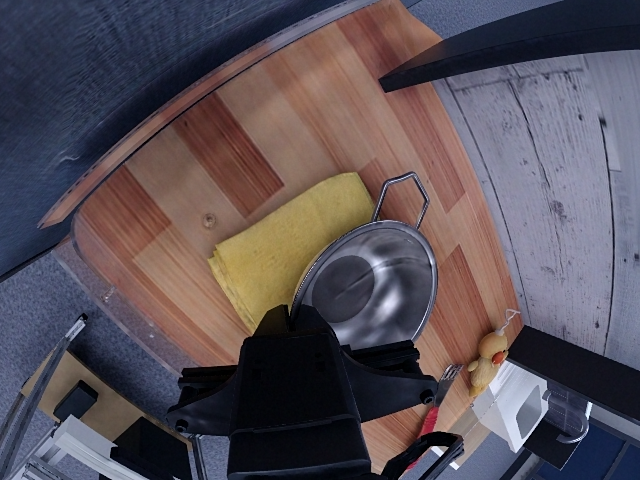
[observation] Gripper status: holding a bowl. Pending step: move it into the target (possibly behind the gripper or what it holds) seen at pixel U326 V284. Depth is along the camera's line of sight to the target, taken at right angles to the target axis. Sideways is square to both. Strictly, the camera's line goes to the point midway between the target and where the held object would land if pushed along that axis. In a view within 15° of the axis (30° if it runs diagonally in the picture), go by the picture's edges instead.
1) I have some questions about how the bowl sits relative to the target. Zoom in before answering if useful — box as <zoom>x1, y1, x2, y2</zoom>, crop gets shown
<zoom>140, 140, 480, 480</zoom>
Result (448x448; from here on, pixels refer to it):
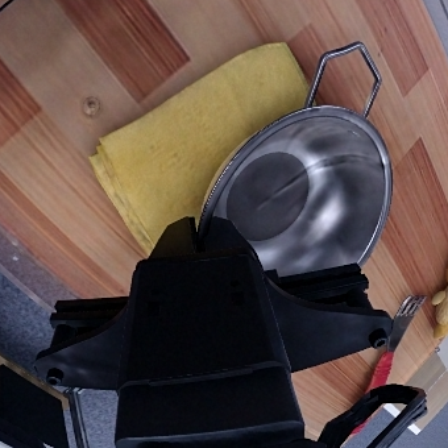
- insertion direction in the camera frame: [-0.42, -0.17, 0.89]
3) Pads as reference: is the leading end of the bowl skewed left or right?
left
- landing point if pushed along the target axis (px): (263, 194)
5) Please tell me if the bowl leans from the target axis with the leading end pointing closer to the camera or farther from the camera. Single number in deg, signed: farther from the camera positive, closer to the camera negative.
-6
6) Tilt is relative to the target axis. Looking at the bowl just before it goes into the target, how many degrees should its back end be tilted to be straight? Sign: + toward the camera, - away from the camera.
+6°
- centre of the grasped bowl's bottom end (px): (268, 197)
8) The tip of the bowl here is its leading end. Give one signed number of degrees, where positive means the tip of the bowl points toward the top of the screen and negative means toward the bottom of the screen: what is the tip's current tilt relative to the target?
4
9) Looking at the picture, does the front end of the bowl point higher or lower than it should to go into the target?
higher
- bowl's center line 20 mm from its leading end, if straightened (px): (291, 211)
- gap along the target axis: 5.5 mm
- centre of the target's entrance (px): (245, 190)
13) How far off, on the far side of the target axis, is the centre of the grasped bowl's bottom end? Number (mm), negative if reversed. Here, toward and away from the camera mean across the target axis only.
+9.5
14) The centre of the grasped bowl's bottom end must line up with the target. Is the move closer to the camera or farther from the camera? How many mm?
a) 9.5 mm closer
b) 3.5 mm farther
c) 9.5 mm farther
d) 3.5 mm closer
a
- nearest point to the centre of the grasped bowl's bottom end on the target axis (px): (250, 194)
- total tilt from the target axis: 7°
